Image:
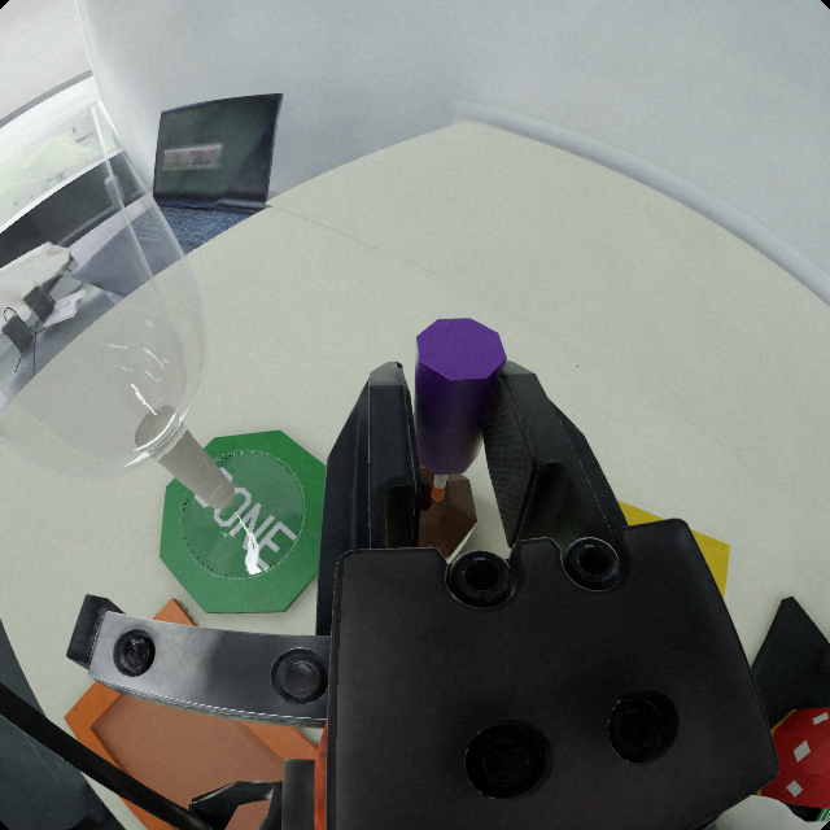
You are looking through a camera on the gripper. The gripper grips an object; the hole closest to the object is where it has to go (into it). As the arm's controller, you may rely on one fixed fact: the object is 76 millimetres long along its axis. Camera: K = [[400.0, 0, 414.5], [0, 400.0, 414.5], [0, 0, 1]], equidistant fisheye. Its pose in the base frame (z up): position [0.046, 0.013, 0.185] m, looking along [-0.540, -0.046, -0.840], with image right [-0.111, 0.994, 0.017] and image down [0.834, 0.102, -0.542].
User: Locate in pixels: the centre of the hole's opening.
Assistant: (420, 495)
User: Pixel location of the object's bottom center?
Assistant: (437, 497)
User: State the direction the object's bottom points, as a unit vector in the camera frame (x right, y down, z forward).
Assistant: [-0.02, 0.58, 0.81]
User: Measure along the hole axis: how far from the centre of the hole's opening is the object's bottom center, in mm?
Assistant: 2 mm
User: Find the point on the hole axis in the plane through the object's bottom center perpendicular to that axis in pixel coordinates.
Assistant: (420, 492)
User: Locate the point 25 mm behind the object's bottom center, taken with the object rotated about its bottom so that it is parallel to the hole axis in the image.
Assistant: (442, 468)
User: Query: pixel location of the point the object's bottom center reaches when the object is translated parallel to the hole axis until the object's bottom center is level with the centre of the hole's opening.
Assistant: (436, 499)
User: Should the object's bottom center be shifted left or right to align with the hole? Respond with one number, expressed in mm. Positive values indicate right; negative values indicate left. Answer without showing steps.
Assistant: -6
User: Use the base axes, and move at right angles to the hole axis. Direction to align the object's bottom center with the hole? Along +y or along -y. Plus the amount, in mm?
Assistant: 6 mm -y
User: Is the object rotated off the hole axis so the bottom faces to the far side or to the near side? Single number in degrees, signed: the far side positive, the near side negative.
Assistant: -3
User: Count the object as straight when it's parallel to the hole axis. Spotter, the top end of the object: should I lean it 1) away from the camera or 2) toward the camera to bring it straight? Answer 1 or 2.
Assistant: 2
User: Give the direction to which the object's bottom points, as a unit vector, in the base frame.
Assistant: [0.05, 0.00, -1.00]
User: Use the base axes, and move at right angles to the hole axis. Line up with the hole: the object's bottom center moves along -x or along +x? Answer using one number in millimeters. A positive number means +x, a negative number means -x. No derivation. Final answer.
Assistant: -1
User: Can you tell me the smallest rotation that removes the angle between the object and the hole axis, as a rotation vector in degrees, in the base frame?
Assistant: [0, 3, 0]
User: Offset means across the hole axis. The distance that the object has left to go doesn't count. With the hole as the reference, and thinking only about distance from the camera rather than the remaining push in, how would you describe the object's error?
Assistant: Closer to the camera than the target
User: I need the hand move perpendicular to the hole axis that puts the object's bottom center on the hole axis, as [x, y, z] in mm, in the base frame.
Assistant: [-1.1, -6.4, 0.0]
